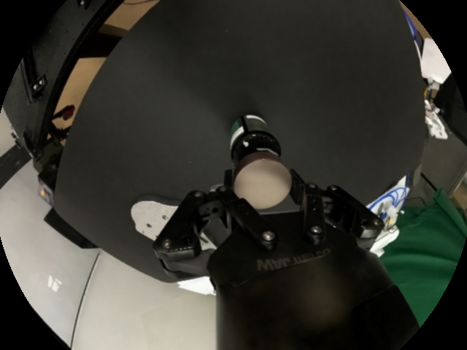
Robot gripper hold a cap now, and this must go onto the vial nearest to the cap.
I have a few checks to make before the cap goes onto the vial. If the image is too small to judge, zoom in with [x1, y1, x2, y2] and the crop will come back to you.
[210, 100, 310, 200]
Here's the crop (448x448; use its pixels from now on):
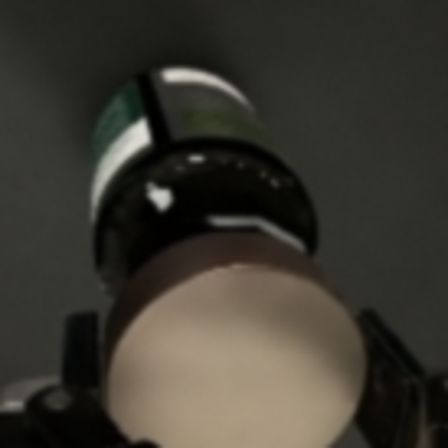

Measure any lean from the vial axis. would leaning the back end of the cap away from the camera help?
yes

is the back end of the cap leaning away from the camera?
no

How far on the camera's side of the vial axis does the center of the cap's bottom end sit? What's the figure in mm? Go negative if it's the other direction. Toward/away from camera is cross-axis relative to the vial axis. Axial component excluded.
3.4

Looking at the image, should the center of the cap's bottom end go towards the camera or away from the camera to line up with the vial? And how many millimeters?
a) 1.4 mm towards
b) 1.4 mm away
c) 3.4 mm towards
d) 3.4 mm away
d

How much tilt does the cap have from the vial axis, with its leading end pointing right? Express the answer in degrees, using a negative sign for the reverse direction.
-1

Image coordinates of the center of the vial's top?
(225, 303)

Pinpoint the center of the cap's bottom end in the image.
(225, 344)

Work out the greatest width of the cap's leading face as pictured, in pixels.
243

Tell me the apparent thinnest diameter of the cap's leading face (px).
206

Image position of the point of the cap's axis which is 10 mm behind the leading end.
(233, 368)

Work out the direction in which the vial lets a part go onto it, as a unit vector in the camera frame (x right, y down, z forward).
[-0.03, -0.57, 0.82]

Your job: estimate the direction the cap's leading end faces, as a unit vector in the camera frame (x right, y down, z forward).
[-0.03, -0.50, 0.86]

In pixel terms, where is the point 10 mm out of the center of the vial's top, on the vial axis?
(232, 326)

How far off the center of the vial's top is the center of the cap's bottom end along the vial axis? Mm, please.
20.4 mm

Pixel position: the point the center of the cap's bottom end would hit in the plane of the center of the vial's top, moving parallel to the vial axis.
(211, 295)
